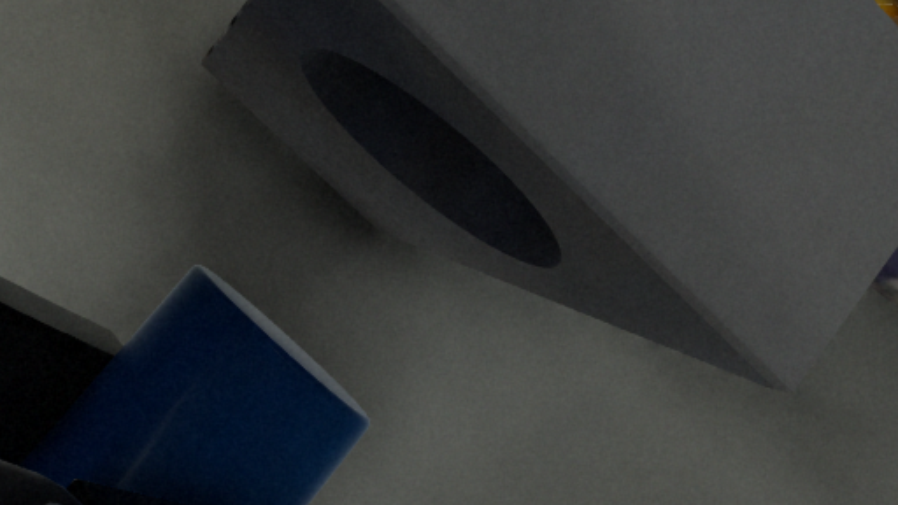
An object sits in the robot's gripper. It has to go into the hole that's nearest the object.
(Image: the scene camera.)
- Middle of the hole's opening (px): (419, 159)
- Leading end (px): (282, 338)
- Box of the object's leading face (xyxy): [196, 262, 373, 422]
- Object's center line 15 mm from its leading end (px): (203, 434)
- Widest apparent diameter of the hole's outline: 333 px
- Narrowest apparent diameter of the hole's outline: 76 px
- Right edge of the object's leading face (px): (372, 420)
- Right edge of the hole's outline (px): (550, 267)
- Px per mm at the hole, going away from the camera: 2.1
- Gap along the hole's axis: 24.7 mm
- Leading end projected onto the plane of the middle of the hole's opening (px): (407, 192)
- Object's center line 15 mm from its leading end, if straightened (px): (201, 432)

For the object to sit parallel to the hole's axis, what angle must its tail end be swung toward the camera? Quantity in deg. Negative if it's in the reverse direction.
-1

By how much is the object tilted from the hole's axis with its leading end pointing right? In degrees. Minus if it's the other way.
-1

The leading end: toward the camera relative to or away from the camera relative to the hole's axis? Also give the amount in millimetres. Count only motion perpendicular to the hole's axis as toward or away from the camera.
Away, 19.2 mm

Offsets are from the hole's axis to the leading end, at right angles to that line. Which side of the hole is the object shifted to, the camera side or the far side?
The far side, 19.2 mm.
